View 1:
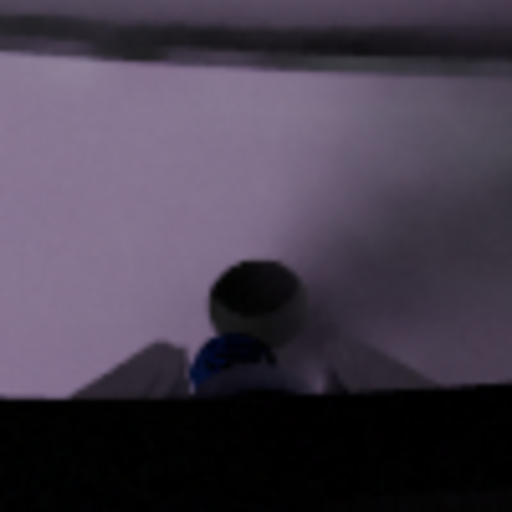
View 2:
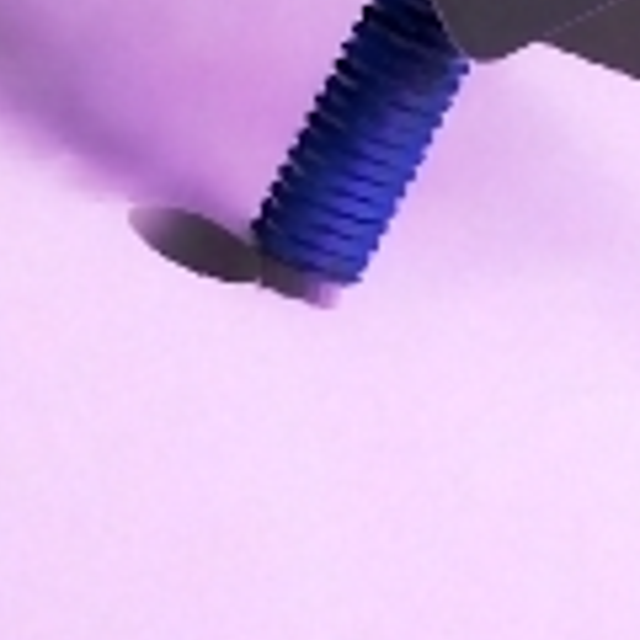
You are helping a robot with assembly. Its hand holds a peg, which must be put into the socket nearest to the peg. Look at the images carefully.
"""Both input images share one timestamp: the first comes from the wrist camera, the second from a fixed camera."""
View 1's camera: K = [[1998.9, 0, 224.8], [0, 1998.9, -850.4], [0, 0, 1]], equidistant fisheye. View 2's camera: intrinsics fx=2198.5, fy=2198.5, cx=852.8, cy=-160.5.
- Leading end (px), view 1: (233, 371)
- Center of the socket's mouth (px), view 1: (259, 305)
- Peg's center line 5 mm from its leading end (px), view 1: (237, 385)
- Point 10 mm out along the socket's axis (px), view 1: (263, 331)
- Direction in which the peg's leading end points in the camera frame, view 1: [-0.07, 0.34, 0.94]
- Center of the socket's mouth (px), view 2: (196, 240)
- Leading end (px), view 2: (304, 254)
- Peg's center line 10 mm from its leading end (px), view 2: (376, 115)
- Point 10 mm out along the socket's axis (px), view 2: (272, 103)
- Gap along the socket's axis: 1.9 mm
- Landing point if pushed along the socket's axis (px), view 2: (289, 281)
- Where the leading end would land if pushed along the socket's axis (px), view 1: (232, 366)
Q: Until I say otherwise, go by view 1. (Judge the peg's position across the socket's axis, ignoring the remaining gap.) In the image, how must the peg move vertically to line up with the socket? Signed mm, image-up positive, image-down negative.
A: +5.9 mm
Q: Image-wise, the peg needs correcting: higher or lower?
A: Higher
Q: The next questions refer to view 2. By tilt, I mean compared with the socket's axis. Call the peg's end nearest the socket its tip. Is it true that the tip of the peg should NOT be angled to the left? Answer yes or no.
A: no
